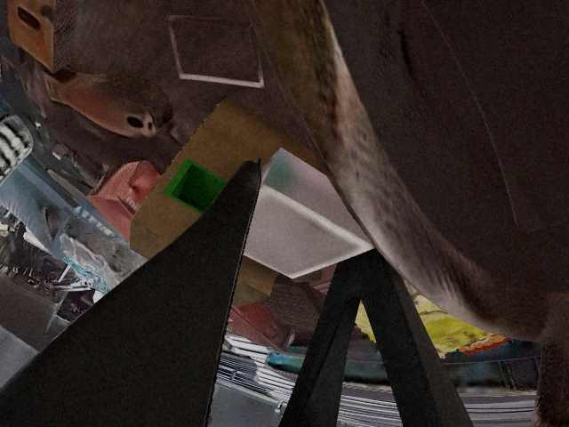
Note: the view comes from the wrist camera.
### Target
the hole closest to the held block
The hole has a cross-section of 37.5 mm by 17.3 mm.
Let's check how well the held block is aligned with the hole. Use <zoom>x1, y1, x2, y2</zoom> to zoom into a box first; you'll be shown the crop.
<zoom>150, 140, 400, 390</zoom>
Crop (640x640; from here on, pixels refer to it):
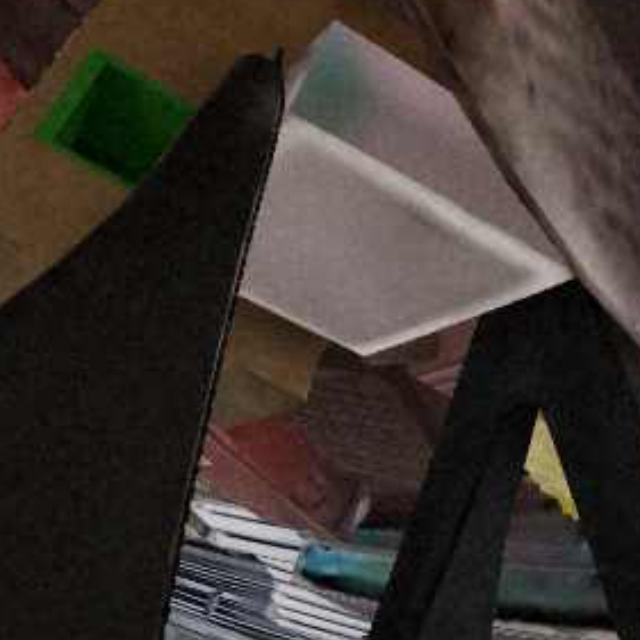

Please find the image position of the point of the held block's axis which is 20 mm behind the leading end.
(345, 226)

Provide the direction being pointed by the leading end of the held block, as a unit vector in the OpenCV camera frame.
[-0.49, 0.36, 0.79]

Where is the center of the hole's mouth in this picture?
(183, 161)

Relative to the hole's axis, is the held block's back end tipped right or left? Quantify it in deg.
1 degree right

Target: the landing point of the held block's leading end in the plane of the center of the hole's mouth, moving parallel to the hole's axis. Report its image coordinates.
(261, 282)

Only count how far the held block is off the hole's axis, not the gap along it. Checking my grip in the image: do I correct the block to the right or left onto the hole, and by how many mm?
Left, 14.3 mm

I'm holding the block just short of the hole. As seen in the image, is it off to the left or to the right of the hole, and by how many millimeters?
To the right, 14.3 mm

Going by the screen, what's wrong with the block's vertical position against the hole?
It's low

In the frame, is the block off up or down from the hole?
down

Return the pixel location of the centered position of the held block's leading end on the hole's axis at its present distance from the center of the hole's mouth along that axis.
(195, 143)

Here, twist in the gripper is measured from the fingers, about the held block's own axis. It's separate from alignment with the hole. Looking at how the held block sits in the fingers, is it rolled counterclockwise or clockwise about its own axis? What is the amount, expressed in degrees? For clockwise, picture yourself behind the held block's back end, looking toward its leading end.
4 degrees clockwise

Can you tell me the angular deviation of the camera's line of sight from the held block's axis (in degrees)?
30

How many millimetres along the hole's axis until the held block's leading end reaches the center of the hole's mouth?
6.1 mm

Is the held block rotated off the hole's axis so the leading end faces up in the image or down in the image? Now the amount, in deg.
2 degrees up

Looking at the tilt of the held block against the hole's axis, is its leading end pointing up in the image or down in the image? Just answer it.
Up
